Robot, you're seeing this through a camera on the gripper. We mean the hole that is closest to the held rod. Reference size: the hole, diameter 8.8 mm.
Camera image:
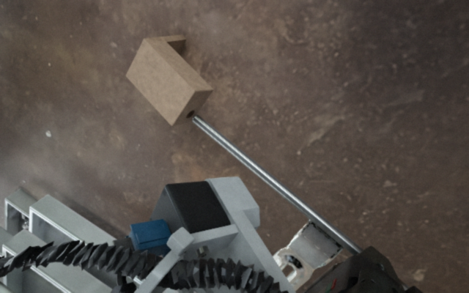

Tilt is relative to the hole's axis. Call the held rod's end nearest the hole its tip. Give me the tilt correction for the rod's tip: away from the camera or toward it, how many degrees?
Toward the camera, 3.8°
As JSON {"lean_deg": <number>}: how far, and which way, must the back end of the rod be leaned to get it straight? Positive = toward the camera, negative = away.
{"lean_deg": -3.8}
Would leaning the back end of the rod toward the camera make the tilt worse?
Yes
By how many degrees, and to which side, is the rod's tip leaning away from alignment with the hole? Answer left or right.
6.7 degrees, left
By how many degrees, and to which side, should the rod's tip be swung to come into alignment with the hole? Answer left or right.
6.7 degrees, right
